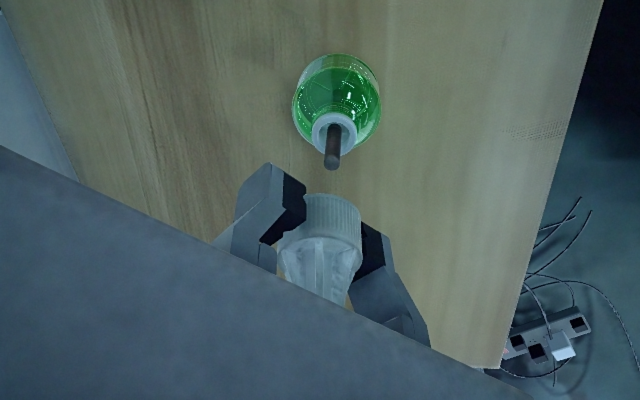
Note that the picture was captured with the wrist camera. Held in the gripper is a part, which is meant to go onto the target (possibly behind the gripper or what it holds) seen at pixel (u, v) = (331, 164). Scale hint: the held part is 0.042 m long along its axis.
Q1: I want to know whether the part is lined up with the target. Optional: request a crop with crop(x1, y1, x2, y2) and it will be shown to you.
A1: crop(240, 130, 430, 320)
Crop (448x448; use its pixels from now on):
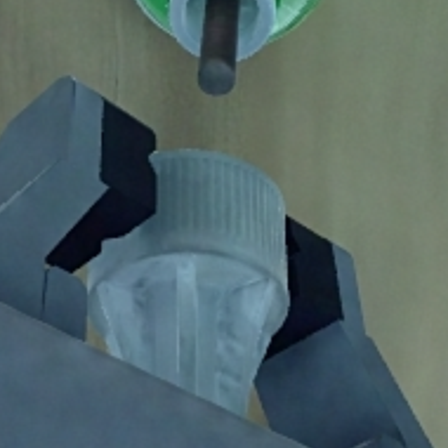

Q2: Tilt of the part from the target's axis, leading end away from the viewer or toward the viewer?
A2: toward

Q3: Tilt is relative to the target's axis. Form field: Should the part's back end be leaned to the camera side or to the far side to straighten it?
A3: The back end should be leaned 12° to the camera side.

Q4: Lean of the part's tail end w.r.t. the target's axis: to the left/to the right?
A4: right

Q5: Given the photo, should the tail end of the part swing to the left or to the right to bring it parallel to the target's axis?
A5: left

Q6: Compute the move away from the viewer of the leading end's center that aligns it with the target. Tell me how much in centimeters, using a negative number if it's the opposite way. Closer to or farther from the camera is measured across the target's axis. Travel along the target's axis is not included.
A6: 0.0

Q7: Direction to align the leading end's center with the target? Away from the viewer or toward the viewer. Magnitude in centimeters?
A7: 0.0 cm

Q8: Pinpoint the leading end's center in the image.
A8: [186, 212]

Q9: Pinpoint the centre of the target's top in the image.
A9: [216, 80]

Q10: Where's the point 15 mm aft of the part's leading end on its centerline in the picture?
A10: [187, 297]

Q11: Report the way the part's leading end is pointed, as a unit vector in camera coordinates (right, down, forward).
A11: [-0.01, -0.74, 0.67]

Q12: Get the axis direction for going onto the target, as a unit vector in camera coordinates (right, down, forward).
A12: [0.07, -0.58, 0.81]

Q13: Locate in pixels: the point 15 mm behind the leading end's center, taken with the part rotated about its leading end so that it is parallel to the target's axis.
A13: [179, 281]

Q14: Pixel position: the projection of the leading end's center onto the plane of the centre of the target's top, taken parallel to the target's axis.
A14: [201, 80]
